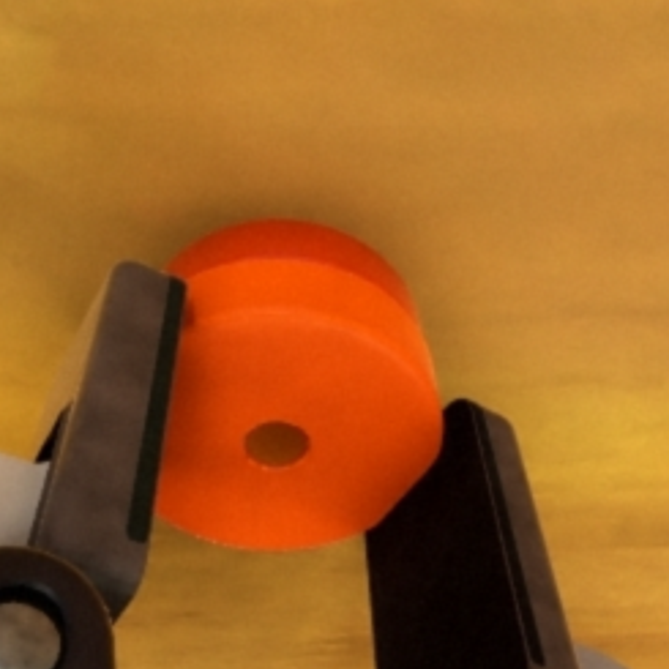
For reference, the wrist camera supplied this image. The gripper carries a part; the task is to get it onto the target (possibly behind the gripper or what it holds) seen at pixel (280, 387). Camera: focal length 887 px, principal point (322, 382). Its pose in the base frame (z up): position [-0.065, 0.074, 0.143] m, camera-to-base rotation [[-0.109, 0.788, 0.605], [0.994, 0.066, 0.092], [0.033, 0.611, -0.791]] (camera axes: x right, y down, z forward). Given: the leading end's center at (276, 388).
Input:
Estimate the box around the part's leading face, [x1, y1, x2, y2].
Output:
[117, 255, 432, 494]

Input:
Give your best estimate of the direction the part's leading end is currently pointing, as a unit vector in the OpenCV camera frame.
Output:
[-0.03, -0.65, 0.76]

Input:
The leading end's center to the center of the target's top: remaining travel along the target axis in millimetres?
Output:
4.3 mm

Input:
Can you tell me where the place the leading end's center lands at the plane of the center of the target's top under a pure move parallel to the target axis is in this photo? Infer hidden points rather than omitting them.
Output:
(276, 366)

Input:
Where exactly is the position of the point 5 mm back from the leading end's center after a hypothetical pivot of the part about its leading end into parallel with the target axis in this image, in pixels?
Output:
(276, 416)

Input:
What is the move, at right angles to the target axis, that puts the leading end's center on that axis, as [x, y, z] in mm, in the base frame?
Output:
[3.1, 0.7, 0.0]

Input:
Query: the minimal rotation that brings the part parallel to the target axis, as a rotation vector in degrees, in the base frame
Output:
[0, -3, 0]

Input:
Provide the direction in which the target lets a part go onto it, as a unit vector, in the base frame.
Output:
[0.00, 0.00, -1.00]

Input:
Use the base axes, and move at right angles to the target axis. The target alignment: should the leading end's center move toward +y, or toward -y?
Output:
+y

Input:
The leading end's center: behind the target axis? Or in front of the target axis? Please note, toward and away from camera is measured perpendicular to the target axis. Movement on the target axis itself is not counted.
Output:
In front

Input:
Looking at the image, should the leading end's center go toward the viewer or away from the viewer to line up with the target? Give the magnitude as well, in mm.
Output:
Away, 3.2 mm
